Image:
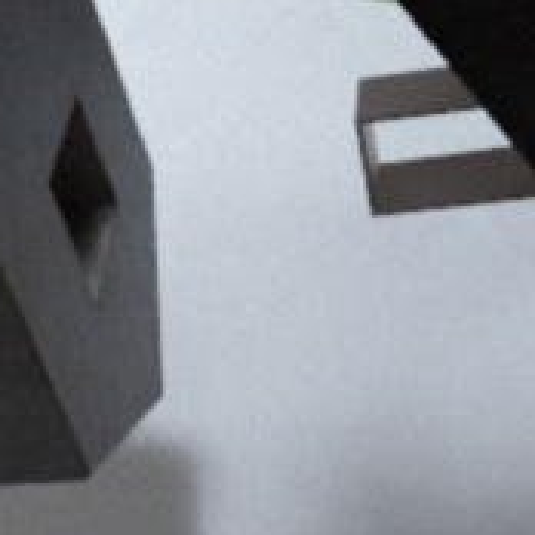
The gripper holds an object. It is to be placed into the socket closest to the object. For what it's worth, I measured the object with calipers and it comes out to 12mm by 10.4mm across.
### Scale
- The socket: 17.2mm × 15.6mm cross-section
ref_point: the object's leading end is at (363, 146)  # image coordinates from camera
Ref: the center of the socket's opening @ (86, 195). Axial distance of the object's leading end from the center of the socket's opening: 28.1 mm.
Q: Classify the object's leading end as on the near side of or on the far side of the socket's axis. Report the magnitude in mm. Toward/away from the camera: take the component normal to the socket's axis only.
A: Far side, 4.5 mm
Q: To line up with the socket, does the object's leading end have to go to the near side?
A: Yes
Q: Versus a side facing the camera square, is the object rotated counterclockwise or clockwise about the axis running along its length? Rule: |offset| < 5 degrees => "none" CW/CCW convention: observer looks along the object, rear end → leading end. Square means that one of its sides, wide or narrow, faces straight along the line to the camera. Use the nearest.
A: Counterclockwise
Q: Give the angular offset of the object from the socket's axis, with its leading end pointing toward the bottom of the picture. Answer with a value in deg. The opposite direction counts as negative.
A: -1.3
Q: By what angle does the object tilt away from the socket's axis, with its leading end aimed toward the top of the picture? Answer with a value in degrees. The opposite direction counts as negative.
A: 1.3
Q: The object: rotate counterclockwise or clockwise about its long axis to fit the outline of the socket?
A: Counterclockwise
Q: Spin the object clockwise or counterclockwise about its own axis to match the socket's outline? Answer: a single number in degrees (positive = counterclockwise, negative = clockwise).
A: 12.6
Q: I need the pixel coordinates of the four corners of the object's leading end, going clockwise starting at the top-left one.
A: (356, 78), (374, 169), (371, 217), (352, 120)
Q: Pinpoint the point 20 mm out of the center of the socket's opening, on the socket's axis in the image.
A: (275, 165)
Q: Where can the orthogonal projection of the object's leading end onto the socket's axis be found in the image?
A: (359, 152)
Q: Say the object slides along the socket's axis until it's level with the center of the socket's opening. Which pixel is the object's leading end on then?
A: (97, 188)
